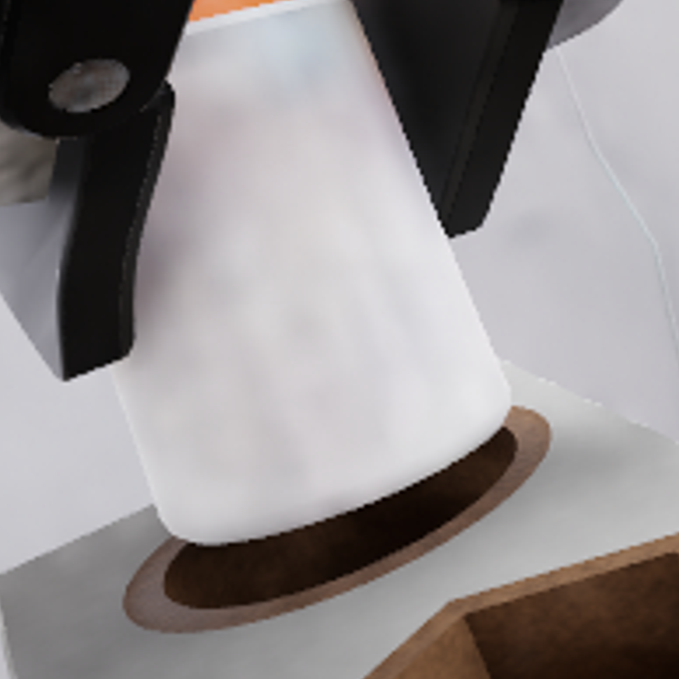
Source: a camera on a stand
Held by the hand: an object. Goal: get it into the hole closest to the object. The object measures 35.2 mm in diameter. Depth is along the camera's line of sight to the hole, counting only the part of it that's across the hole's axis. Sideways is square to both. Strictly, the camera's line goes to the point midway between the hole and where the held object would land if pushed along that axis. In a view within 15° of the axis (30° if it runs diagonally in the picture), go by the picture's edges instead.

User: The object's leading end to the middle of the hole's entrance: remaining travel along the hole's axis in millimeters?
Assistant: 3.0 mm
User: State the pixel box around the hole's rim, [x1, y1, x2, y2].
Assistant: [163, 420, 516, 608]
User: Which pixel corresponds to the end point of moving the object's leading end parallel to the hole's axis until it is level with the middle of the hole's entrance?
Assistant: [361, 497]
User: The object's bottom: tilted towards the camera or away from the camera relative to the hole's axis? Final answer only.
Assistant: Towards
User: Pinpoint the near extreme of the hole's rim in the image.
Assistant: [370, 565]
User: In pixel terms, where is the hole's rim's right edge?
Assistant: [512, 432]
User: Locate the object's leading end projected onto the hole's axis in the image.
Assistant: [334, 480]
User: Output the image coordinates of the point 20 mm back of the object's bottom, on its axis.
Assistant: [281, 290]
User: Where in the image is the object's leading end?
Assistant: [350, 472]
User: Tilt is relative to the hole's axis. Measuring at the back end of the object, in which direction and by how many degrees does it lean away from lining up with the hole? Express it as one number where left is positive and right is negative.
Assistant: -2°
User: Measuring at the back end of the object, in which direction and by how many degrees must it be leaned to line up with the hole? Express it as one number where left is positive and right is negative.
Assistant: +2°
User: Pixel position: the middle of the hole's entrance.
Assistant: [345, 505]
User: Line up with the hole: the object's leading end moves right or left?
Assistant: Left
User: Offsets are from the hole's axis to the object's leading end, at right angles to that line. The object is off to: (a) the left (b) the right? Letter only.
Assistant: b
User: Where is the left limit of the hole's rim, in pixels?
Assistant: [162, 585]
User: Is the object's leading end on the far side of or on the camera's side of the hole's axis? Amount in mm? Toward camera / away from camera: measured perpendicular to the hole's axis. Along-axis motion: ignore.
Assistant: 0.3 mm to the far side
